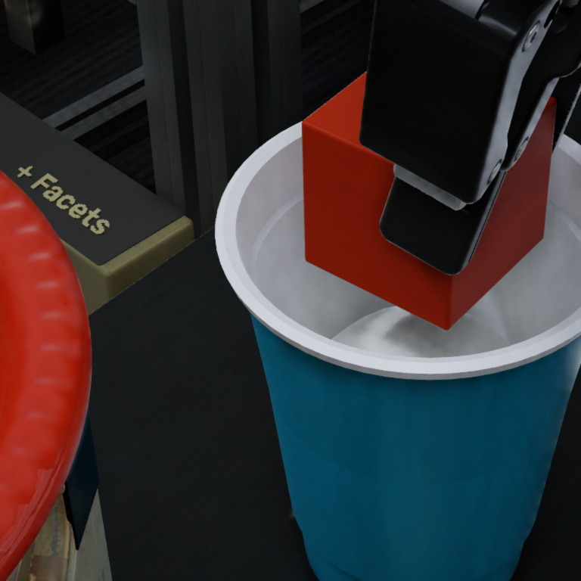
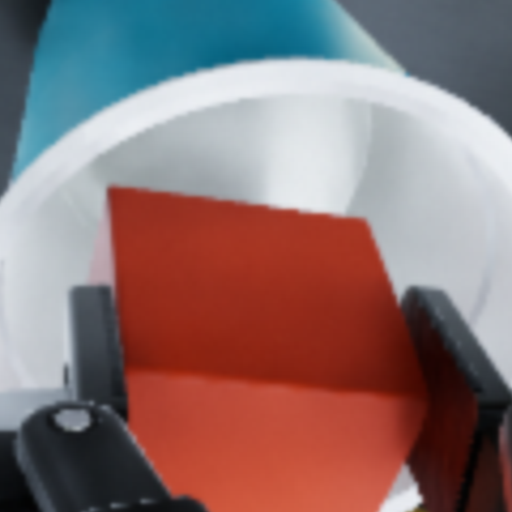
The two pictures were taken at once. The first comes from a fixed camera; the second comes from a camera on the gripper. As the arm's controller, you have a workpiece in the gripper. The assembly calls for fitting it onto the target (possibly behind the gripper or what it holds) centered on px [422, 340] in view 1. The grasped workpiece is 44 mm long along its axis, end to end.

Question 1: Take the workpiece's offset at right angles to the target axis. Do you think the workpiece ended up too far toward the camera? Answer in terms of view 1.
No
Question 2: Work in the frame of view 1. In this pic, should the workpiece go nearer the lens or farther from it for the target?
Nearer
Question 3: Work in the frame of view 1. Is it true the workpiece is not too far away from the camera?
No
